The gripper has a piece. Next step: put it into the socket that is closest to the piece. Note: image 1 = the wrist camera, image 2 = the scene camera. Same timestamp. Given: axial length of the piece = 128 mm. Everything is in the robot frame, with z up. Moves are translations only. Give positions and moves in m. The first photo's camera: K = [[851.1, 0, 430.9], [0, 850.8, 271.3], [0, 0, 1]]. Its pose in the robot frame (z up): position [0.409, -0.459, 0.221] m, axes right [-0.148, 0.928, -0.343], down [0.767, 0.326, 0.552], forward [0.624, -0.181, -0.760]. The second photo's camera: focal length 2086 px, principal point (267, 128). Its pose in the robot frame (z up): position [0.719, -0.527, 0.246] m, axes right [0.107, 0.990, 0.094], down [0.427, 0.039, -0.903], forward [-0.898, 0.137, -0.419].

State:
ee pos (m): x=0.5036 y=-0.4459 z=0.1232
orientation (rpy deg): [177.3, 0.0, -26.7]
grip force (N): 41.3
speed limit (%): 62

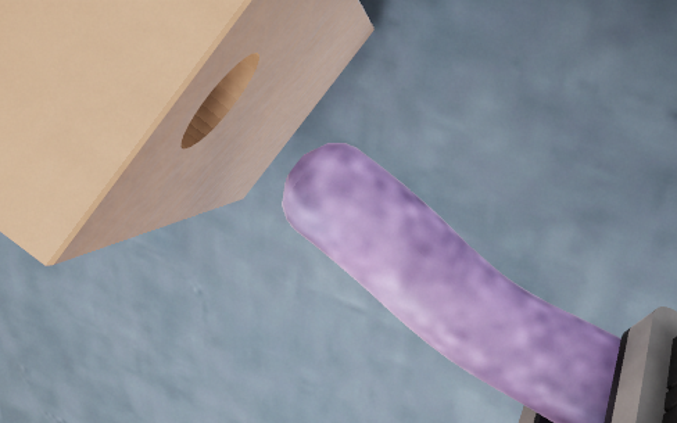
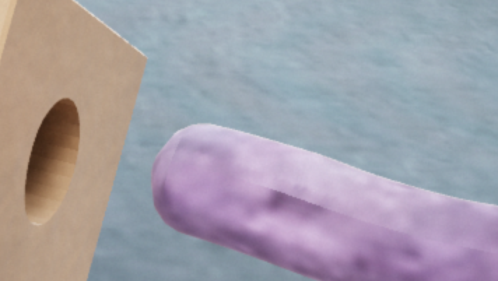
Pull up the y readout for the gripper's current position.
-0.4459
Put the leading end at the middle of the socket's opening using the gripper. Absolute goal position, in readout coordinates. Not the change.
x=0.4992 y=-0.4594 z=0.1209
